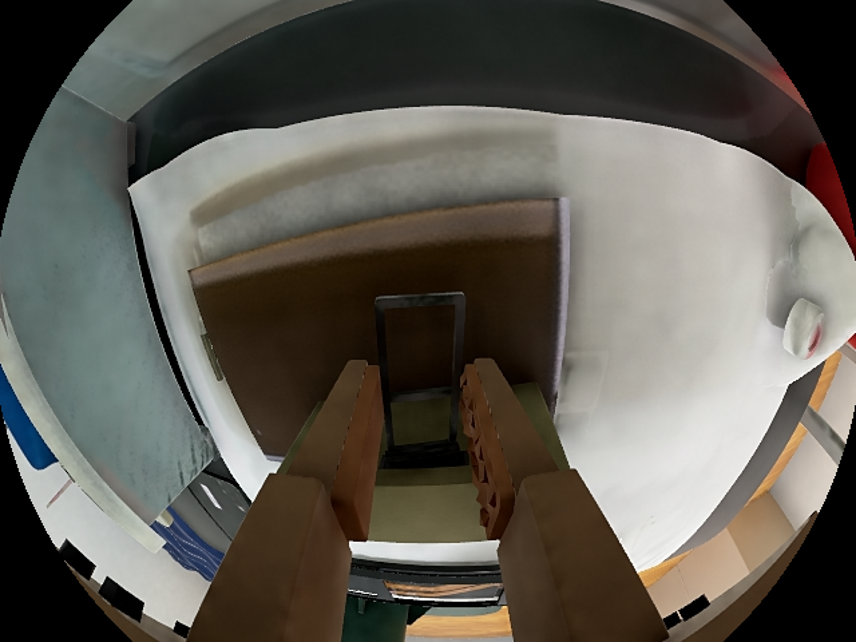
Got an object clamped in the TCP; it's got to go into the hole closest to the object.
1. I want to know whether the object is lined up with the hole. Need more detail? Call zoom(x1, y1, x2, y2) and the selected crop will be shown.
zoom(260, 240, 520, 500)
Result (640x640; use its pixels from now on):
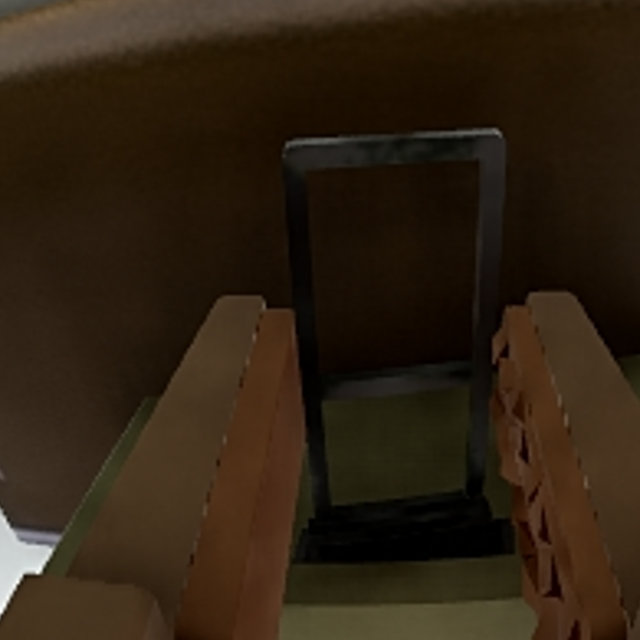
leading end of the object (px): [400, 528]
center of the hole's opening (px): [402, 543]
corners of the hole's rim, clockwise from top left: [310, 529], [502, 520], [503, 553], [302, 562]
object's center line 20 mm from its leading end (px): [398, 380]
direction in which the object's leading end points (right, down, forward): [0.00, 0.92, 0.39]
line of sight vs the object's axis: 41.8 deg
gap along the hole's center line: 2.4 mm
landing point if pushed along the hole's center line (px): [404, 543]
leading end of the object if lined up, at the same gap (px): [398, 528]
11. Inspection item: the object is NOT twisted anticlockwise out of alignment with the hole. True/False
False
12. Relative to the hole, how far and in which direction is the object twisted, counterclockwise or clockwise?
It's twisted 15.3° counterclockwise.
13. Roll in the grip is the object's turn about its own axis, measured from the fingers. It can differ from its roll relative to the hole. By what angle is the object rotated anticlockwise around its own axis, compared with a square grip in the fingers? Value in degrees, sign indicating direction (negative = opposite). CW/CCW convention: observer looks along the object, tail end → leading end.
9.3
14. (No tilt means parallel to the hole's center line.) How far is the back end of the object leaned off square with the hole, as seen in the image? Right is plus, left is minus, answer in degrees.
9.1°
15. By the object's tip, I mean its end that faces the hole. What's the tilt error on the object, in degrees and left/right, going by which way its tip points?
9.1° left
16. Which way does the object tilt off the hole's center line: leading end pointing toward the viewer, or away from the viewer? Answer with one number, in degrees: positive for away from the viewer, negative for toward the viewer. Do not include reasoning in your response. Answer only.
3.5
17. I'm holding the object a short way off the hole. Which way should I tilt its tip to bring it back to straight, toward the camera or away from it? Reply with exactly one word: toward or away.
toward
